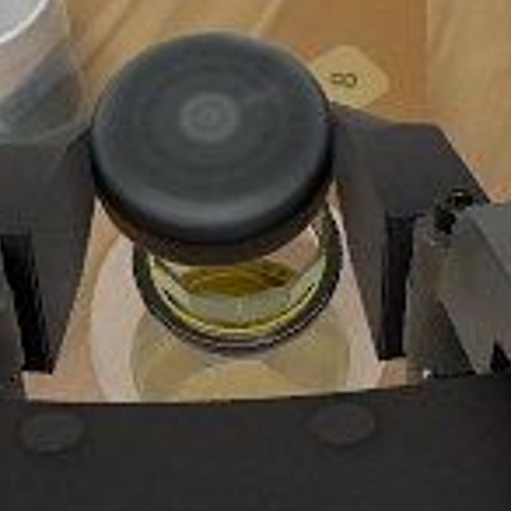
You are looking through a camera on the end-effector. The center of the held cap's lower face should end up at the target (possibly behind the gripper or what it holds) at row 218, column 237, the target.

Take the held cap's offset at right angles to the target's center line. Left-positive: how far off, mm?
3.7 mm
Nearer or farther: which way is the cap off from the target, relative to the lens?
Farther
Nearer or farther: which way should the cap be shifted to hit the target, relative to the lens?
Nearer
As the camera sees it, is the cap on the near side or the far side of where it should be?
the far side
